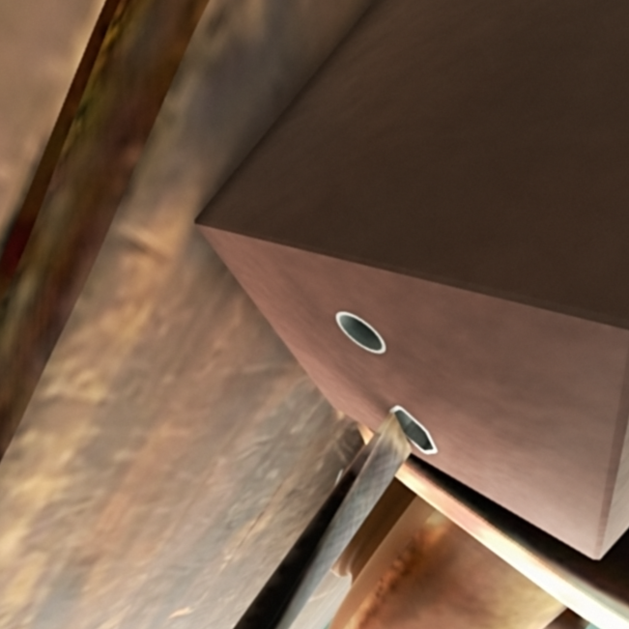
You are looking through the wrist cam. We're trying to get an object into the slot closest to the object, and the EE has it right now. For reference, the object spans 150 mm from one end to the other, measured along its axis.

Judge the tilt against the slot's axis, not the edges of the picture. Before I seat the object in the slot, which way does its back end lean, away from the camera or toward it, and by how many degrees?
Toward the camera, by 6 degrees.

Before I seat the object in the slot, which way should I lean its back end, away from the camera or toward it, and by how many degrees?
Away from the camera, by 6 degrees.

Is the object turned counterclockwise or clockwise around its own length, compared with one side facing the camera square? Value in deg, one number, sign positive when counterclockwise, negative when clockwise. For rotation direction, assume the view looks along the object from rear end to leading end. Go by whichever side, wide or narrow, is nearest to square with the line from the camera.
+28

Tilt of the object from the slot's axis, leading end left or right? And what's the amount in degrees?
5 degrees left

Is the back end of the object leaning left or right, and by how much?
Right, 5°

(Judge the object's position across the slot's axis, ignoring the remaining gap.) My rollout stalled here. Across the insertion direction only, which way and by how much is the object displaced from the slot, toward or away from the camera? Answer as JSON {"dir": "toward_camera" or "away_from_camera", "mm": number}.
{"dir": "away_from_camera", "mm": 2.8}

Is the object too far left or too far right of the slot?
left

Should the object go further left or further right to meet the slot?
right

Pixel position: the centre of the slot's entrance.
(413, 431)

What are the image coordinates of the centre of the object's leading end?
(401, 432)

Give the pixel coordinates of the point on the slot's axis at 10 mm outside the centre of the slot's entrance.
(382, 467)

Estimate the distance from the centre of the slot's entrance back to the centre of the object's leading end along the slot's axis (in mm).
0.9

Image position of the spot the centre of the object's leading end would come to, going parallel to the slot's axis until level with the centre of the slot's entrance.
(404, 429)
